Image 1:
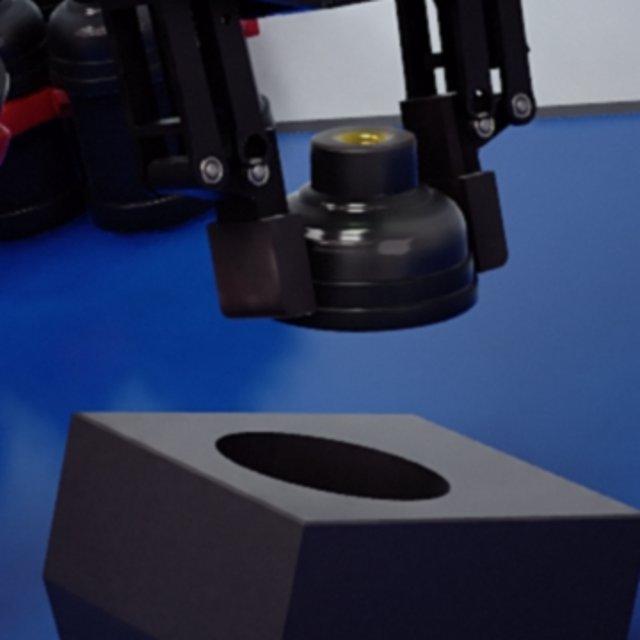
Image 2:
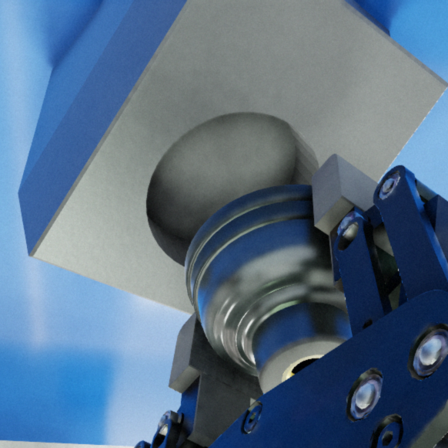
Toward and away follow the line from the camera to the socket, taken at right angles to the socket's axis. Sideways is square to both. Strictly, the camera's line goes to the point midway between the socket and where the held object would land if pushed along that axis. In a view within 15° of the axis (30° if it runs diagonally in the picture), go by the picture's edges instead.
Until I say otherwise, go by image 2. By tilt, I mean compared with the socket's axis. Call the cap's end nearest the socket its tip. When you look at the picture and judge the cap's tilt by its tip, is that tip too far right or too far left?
The tip is too far right.

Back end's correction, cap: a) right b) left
a

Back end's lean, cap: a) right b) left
b

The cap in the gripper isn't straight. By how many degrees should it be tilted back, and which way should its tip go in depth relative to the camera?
2°, tip away from the camera

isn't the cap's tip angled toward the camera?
yes

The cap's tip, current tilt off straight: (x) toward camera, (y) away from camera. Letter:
x
